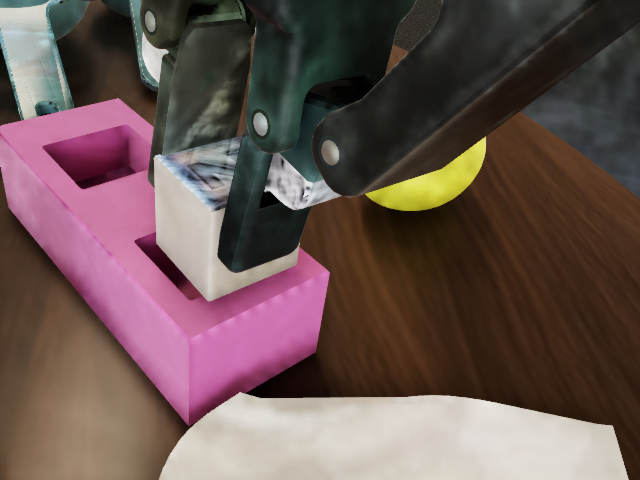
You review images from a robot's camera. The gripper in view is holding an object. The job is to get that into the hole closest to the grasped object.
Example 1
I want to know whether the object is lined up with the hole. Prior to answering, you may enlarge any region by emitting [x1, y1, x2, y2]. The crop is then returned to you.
[20, 50, 380, 410]
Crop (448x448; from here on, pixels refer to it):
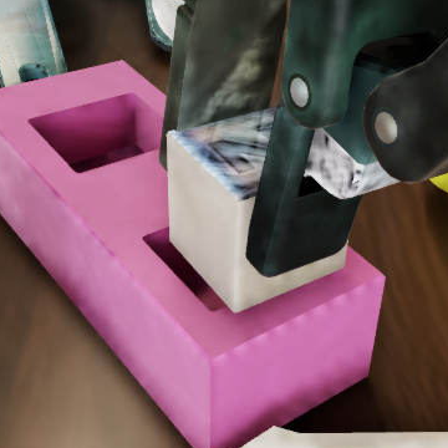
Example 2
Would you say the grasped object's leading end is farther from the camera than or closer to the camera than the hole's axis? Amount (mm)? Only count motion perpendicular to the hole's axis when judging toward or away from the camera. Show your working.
Leading end at (257, 255), hole at (234, 248)
Gap along the axis ≈ 0.8 mm
Pushed straight in, it lands at (257, 258)
Its miss has a component of 8.7 px closer to the camera
Scale that way ≈ 2.91 px/mm
Offset = 8.7 / 2.91 = 3.0 mm
Answer: Closer, 3.0 mm
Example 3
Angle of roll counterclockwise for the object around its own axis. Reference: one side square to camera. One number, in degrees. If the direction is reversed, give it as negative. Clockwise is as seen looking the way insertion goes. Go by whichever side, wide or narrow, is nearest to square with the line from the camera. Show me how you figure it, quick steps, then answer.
Across its leading end, its midline runs from (199, 277) to (310, 235)
Square to the camera, that would run from (190, 251) to (322, 259)
So it's rolled about 36° counterclockwise
Answer: 36
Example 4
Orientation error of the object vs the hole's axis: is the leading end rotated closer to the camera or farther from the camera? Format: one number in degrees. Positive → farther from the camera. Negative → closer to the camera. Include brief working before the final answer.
If it were straight, the object would be seen about 50° from end-on
It's seen about 50° from end-on
Its top leans 50 - 50 = 0°
Answer: 0
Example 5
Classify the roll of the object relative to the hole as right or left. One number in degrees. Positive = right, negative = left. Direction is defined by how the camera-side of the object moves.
-2
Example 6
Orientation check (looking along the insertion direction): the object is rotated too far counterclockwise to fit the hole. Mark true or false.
False
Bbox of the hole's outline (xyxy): [139, 194, 329, 312]
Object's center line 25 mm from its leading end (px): (263, 158)
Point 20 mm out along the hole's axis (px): (236, 173)
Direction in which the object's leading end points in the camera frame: [-0.14, 0.78, 0.61]
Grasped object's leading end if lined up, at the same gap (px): (234, 245)
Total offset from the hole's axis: 5.8 mm
